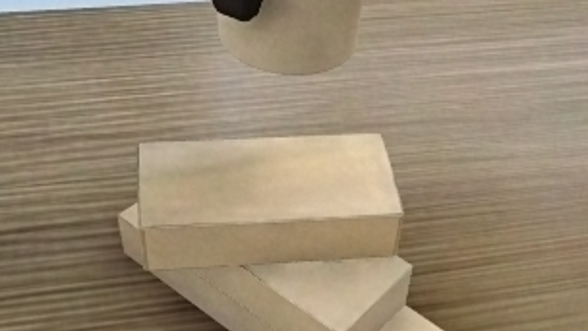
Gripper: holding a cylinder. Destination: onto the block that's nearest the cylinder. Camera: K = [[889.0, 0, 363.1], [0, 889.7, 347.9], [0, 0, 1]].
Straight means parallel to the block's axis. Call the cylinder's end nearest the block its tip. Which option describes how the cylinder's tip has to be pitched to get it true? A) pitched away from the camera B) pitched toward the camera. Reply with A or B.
A

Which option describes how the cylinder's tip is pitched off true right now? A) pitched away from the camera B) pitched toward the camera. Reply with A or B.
B

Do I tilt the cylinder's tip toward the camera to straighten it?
No.

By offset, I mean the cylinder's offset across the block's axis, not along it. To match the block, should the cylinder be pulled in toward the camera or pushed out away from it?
Pulled in

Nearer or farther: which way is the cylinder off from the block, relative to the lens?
Farther

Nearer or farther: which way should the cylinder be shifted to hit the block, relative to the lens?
Nearer

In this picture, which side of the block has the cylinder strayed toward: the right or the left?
It has strayed toward the right.

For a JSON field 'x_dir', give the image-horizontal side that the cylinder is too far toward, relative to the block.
right

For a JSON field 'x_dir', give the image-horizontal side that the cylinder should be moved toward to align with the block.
left
